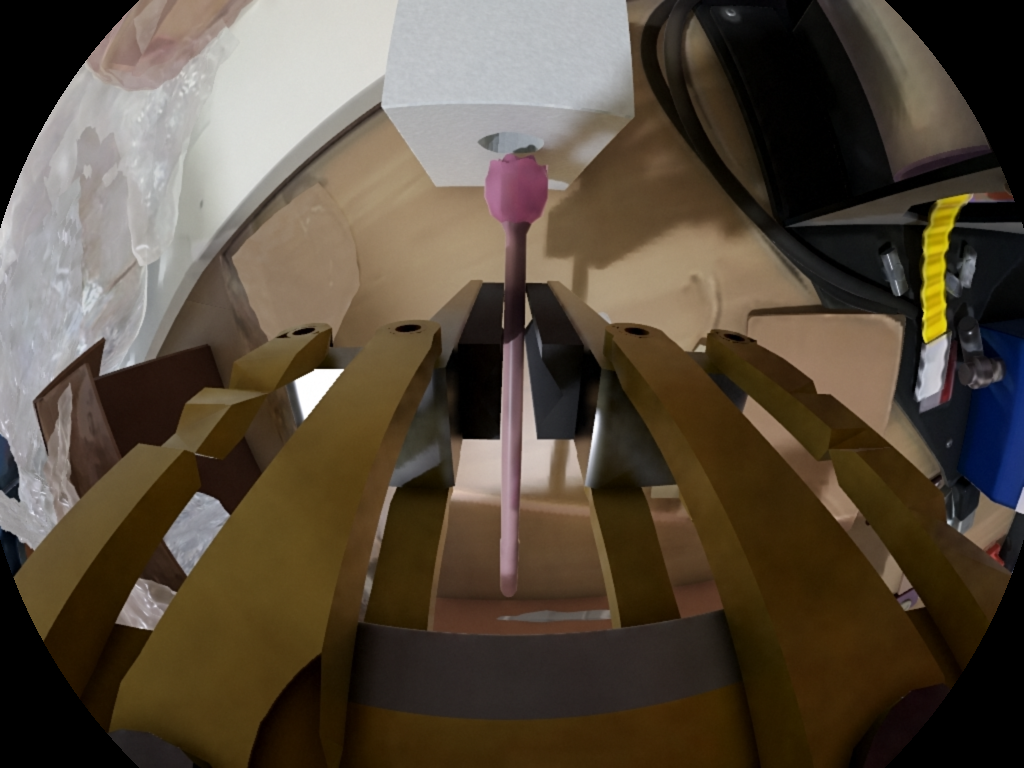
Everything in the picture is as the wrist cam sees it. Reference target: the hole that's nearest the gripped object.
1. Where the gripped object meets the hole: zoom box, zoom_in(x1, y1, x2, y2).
zoom_in(390, 30, 700, 340)
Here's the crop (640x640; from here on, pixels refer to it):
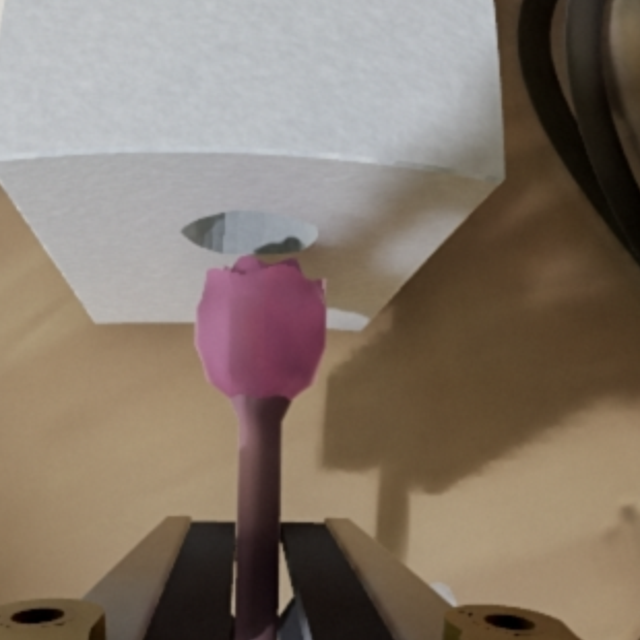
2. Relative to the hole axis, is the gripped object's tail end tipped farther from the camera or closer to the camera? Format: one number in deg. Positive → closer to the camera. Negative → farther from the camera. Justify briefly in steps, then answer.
If it were straight, the gripped object would be seen about 72° from end-on
It's seen about 77° from end-on
Its tail end leans 77 - 72 = 5° farther from the camera, so its leading end points closer to the camera
Answer: -5
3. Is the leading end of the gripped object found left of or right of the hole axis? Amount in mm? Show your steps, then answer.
Leading end at x=263, y=263, hole at x=250, y=234
Gap along the axis ≈ 4.4 mm
Pushed straight in, it lands at x=264, y=238
Its miss has a component of 13.8 px right
Scale that way ≈ 6.45 px/mm
Offset = 13.8 / 6.45 = 2.1 mm
Answer: 2.1 mm right
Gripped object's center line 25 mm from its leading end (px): x=260, y=415
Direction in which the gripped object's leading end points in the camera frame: [0.02, -0.93, -0.38]
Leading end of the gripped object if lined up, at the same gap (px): x=249, y=260
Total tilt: 5°
